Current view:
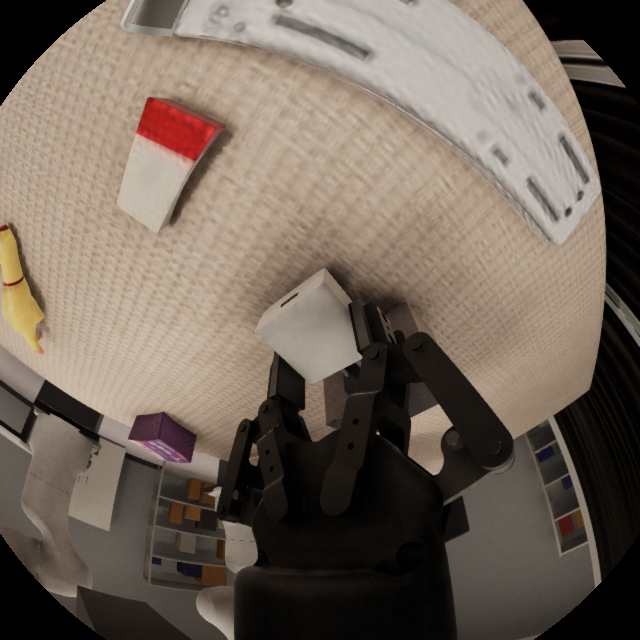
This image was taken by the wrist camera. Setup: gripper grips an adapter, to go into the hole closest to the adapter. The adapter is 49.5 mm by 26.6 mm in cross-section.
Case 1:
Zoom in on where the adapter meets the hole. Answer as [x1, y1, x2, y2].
[250, 250, 460, 460]
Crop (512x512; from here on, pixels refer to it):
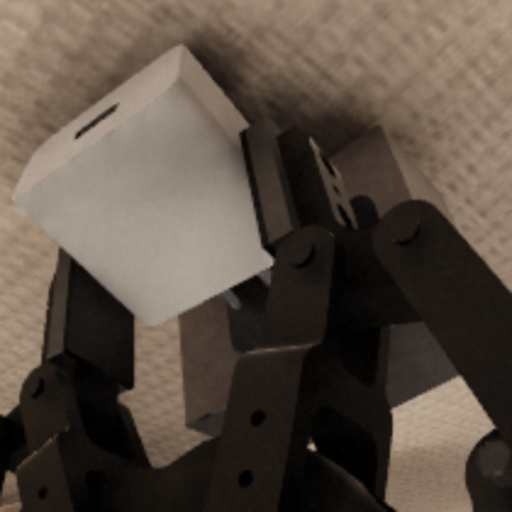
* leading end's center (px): (257, 298)
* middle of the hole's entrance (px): (301, 275)
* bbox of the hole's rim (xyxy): [222, 187, 398, 360]
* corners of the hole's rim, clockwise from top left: (222, 278), (368, 187), (398, 271), (233, 360)
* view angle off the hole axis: 44°
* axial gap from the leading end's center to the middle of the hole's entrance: 2.9 mm
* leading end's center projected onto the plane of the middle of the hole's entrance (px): (264, 302)
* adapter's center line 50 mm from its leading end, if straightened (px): (118, 209)

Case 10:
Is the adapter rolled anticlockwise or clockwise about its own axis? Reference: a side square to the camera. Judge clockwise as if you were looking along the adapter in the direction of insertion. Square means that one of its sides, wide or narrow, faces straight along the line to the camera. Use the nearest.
clockwise

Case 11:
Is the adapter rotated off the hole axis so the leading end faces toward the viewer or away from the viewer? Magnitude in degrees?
toward, 8°

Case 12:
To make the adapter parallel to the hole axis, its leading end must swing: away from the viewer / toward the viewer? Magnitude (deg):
away, 8°

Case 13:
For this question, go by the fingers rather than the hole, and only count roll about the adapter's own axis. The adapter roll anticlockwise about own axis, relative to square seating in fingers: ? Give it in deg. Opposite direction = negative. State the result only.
0

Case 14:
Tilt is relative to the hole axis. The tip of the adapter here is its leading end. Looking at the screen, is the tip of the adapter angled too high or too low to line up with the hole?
Too low

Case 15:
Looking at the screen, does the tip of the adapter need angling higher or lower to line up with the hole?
Higher

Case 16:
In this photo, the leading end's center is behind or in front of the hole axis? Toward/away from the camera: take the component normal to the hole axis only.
behind

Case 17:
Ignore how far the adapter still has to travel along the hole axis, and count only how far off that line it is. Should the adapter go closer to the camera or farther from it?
Closer
